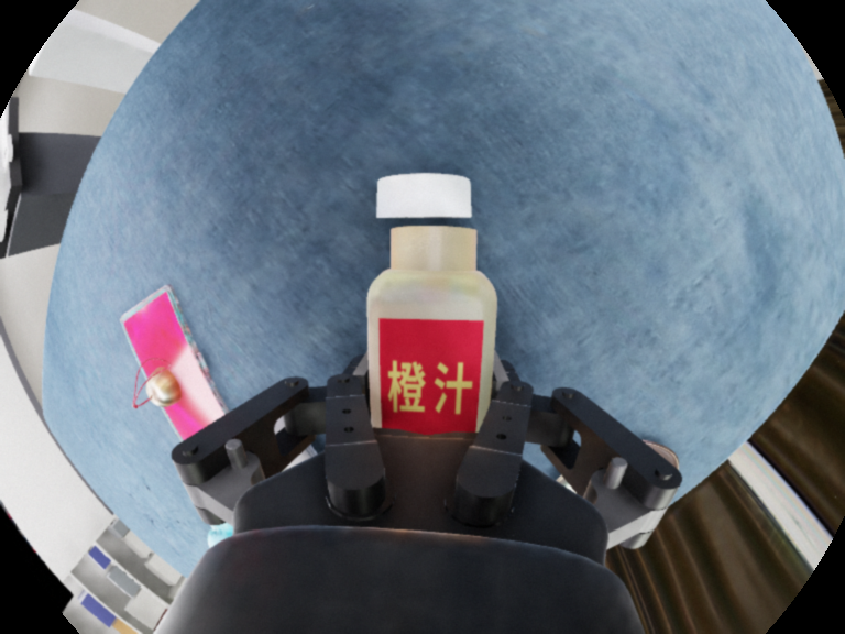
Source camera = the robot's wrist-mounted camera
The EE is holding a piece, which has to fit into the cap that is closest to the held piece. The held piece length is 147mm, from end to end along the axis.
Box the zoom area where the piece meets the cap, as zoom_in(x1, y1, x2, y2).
zoom_in(230, 110, 570, 450)
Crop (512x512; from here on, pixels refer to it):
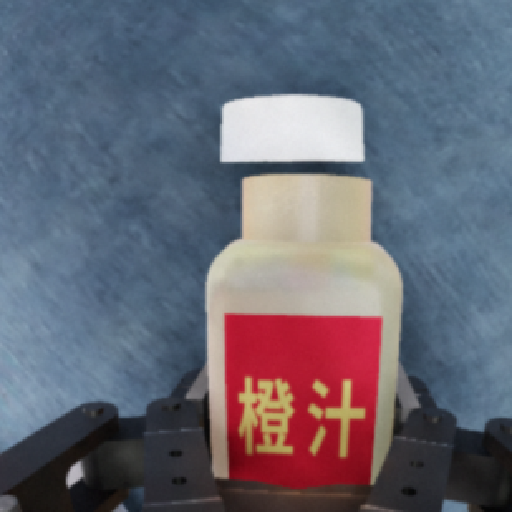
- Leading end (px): [307, 180]
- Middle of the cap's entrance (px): [292, 160]
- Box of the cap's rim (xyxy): [229, 160, 356, 162]
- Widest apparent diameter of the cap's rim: 127 px
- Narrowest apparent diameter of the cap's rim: 2 px
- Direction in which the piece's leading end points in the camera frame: [0.01, -0.98, -0.18]
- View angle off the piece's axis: 85 degrees
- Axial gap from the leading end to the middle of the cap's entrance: 5 mm
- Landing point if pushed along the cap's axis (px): [306, 160]
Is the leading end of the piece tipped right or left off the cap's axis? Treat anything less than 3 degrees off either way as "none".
none
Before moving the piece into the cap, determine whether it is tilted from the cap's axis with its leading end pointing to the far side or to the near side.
Far side
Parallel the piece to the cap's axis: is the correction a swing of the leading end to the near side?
Yes
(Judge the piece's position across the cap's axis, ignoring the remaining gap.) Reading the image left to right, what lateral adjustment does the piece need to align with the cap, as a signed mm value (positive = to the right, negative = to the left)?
-4 mm
